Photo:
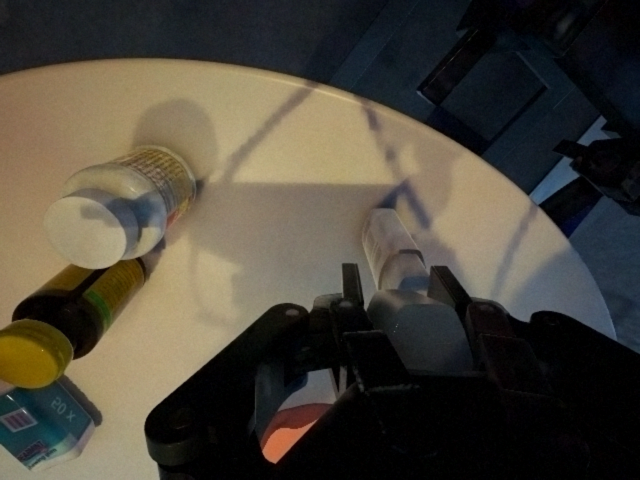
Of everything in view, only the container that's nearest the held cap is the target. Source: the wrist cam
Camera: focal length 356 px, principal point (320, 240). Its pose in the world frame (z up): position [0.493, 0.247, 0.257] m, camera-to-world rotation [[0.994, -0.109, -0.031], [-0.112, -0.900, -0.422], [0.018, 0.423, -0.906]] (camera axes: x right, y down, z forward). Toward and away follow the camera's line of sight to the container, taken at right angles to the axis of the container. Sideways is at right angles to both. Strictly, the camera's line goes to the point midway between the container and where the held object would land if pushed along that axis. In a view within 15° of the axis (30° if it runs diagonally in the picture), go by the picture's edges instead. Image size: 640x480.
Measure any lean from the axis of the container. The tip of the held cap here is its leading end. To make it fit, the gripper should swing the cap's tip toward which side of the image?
Right
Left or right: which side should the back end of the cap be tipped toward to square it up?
Left
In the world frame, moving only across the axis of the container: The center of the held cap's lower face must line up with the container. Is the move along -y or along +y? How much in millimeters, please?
-y, 15.0 mm
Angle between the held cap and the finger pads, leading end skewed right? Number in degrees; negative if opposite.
-3
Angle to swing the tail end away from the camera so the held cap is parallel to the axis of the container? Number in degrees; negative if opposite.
26
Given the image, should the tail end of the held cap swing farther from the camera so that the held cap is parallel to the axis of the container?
Yes
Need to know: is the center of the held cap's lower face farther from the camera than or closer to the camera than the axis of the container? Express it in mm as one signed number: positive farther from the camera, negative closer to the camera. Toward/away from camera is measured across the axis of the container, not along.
-19.3
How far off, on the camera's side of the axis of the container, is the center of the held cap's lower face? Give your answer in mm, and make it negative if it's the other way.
19.3
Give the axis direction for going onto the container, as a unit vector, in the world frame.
[0.00, 0.00, -1.00]
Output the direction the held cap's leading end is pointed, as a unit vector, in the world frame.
[-0.05, -0.45, -0.89]
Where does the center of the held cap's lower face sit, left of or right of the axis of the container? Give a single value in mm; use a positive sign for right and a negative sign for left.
-13.8
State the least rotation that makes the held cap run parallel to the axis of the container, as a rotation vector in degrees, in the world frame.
[27, -3, 0]
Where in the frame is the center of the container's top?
(413, 308)
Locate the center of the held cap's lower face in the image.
(394, 343)
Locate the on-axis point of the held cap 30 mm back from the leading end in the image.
(414, 366)
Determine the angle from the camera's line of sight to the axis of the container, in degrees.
39°
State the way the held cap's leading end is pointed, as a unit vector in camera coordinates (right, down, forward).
[-0.02, 0.04, 1.00]
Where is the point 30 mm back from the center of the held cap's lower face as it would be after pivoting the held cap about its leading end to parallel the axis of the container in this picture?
(412, 404)
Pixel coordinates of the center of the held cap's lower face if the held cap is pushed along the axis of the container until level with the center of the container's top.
(377, 288)
